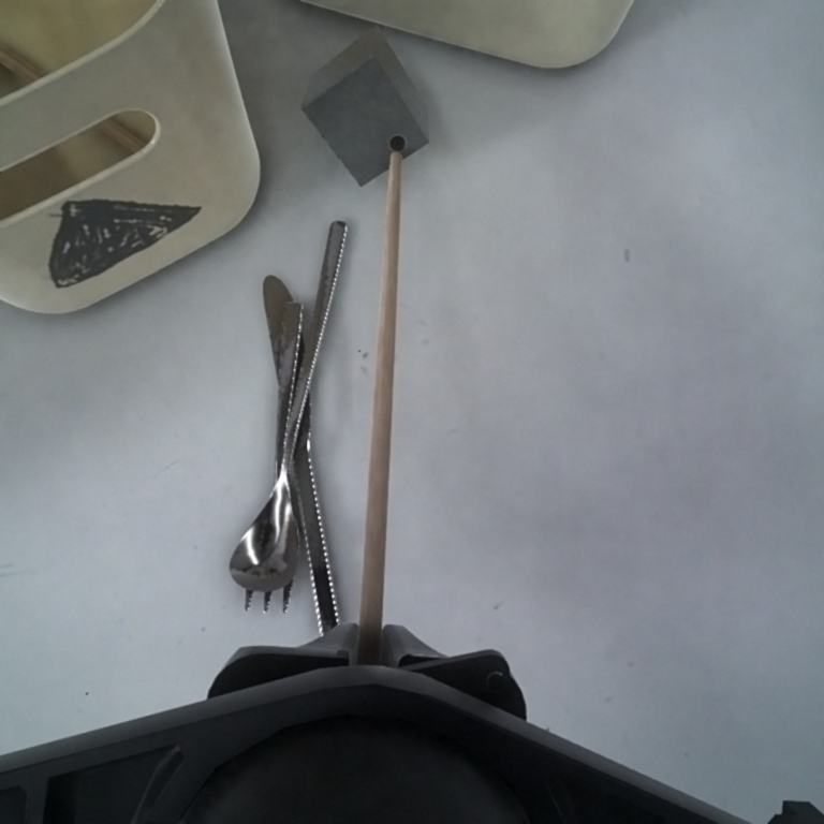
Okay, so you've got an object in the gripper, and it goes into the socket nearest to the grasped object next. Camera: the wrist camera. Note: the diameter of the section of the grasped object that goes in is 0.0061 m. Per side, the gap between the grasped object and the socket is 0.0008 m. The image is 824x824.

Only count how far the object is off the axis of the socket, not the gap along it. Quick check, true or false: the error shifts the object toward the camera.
False

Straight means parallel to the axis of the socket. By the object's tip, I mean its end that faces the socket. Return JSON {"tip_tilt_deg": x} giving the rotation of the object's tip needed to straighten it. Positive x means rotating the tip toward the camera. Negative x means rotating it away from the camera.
{"tip_tilt_deg": -13}

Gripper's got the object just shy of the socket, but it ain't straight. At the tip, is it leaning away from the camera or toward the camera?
Toward
